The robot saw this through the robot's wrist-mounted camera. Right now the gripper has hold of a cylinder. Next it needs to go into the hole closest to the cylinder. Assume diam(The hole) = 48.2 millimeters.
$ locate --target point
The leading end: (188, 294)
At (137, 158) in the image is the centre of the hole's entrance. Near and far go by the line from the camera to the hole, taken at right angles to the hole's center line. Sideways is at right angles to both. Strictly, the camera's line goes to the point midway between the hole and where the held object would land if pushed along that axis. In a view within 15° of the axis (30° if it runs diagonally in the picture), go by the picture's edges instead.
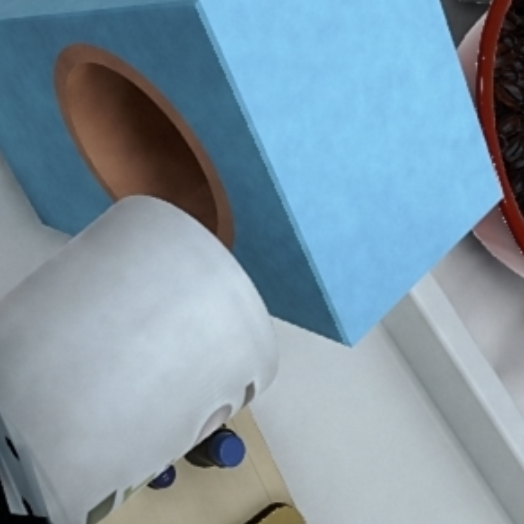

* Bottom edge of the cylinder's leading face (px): (259, 390)
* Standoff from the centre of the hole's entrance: 14.2 mm
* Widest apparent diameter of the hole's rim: 224 px
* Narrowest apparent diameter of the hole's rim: 89 px
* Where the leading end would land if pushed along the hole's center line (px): (238, 251)
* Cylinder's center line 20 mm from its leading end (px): (112, 355)
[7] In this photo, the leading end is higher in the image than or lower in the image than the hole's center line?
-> Lower
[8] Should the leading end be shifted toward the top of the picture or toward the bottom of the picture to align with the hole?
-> Up
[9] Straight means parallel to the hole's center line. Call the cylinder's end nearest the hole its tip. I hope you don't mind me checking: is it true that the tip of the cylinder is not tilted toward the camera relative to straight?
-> Yes
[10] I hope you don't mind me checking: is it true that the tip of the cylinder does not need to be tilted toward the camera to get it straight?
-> No
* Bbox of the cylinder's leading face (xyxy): [109, 194, 280, 391]
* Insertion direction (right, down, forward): [0.75, -0.55, 0.38]
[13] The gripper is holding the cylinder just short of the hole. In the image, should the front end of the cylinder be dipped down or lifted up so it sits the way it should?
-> up
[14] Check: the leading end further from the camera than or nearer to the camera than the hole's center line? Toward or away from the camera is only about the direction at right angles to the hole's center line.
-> Nearer
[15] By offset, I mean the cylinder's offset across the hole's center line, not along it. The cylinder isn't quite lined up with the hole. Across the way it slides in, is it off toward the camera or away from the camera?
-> toward
